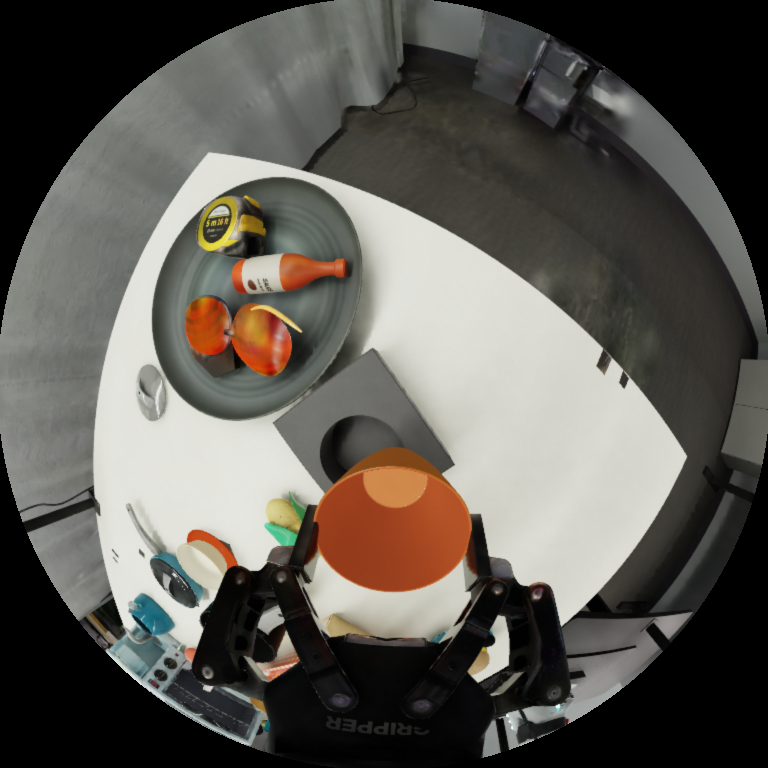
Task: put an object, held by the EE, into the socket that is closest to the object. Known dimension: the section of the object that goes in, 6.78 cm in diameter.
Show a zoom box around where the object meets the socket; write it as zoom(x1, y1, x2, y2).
zoom(270, 340, 510, 580)
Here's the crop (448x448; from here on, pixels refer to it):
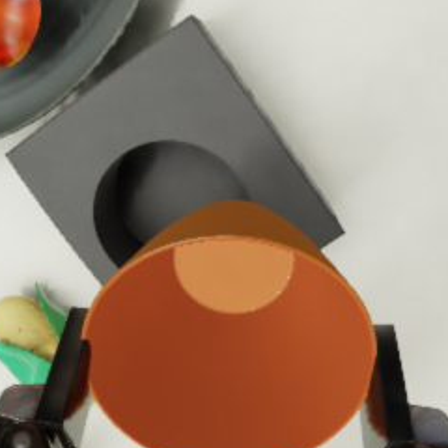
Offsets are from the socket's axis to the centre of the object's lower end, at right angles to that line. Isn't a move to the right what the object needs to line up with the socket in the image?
No
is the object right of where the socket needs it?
yes
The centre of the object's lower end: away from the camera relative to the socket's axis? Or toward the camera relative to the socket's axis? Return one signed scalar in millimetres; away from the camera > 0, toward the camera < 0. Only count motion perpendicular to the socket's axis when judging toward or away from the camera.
6.4
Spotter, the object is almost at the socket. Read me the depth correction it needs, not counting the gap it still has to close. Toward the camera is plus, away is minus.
+6.4 mm
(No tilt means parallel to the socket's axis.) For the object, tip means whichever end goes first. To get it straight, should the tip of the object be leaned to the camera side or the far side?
Lean it 2° to the camera side.
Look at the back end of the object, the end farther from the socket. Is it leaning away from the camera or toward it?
Toward it
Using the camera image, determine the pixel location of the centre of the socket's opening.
[171, 220]
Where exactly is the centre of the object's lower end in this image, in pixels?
[233, 259]
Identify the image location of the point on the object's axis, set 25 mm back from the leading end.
[232, 285]
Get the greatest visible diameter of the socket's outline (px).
162 px
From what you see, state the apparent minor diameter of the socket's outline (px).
148 px
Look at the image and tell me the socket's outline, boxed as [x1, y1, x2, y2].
[93, 140, 253, 292]
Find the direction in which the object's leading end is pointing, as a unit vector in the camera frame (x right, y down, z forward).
[0.06, -0.04, 1.00]
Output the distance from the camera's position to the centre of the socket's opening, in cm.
21.3 cm
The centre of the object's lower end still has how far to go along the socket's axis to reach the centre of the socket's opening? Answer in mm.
12.1 mm
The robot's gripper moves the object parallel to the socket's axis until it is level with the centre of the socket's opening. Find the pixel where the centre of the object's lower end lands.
[234, 248]
